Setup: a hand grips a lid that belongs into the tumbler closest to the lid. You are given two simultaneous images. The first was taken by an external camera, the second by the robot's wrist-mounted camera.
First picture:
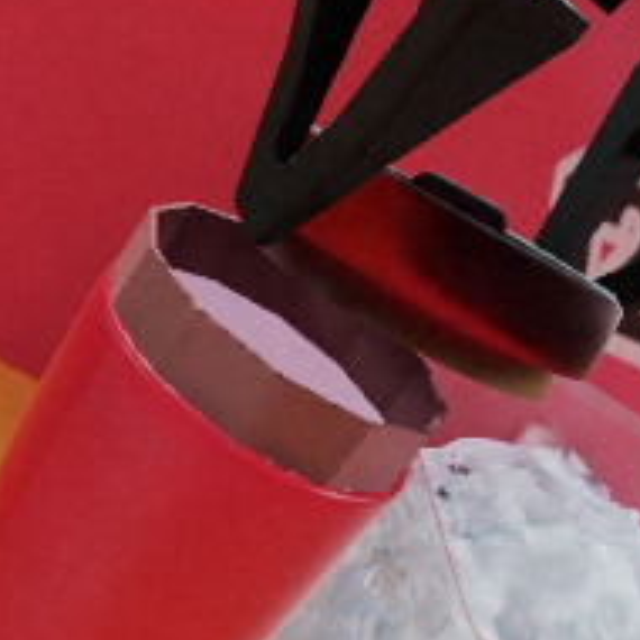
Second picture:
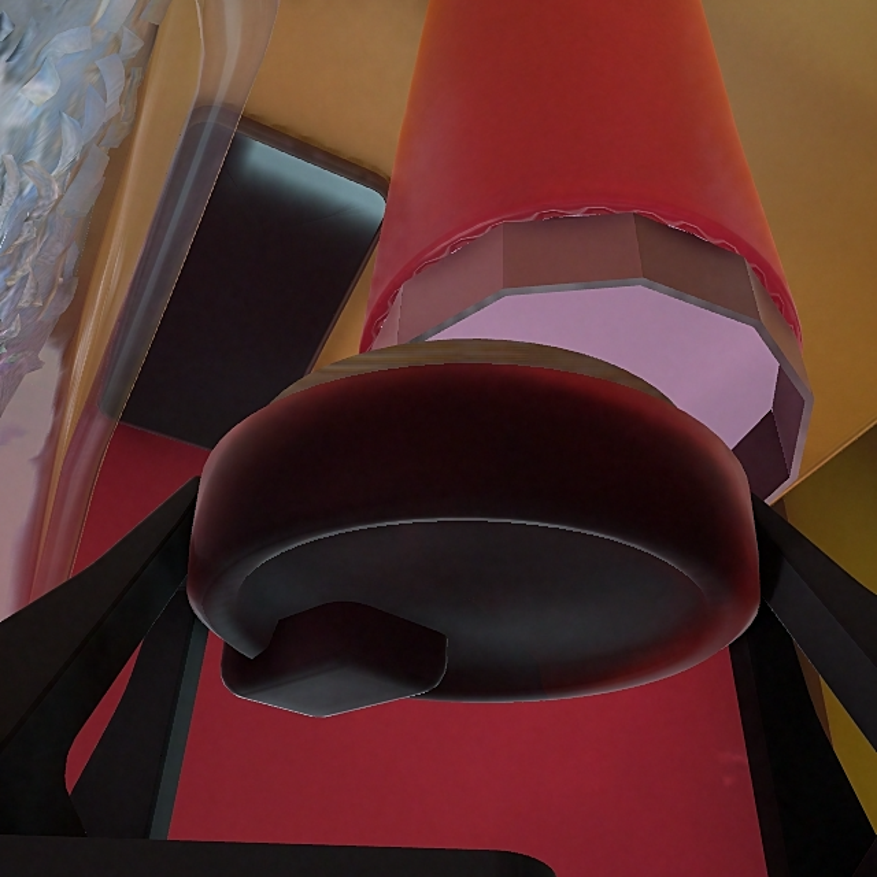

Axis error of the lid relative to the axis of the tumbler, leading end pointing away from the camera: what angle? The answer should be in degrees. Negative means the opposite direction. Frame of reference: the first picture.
-8

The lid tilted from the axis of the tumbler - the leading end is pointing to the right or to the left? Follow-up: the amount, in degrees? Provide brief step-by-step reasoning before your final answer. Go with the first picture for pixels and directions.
Leading end at (399, 315)
30 mm back along its center line: (466, 195)
If it were straight, that would be at (482, 207)
The difference has a component of 19.8 px to the left
At about 4.67 px/mm, that's 19.8 / 4.67 = 4.2 mm
Its back end leans asin(4.2 / 30) = 8° that way, so its leading end points to the right
So: 8° right

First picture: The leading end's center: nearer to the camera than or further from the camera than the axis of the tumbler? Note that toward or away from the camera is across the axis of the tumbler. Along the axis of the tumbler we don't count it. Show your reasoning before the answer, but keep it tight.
The first picture: leading end at (399, 315), tumbler at (301, 311)
The second picture: leading end at (471, 470), tumbler at (579, 452)
Let g be the gap along the axis, d the offset away from the first picture's camera, and s the offset to the right in the first picture
s ≈ 17.3 mm
In the first picture it looks 11.9 mm out along the axis: 0.95 g + 0.31 d - 0.01 s = 11.9
In the second picture it looks -17.7 mm across the axis (right is positive): -0.82 d - 0.57 s = -17.7
Solving: g = 9.6 mm, d = 9.6 mm
So: Further

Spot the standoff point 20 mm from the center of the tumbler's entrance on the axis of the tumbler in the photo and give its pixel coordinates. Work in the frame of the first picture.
(356, 237)

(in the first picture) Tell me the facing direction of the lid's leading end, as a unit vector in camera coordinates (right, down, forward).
[-0.49, 0.85, 0.19]

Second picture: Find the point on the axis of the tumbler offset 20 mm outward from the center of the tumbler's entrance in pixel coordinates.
(587, 546)

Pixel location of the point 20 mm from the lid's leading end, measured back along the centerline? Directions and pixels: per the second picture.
(469, 585)

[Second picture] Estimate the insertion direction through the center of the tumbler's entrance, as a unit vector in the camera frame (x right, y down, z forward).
[0.04, -0.75, 0.67]

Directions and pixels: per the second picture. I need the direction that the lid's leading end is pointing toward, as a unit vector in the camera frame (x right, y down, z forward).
[0.04, -0.86, 0.51]

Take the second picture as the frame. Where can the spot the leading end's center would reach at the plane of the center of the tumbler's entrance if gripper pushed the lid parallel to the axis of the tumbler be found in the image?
(472, 426)

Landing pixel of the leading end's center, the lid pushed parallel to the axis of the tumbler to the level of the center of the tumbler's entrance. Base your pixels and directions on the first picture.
(373, 348)

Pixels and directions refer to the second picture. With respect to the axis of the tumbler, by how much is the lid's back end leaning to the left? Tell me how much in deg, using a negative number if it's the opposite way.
1
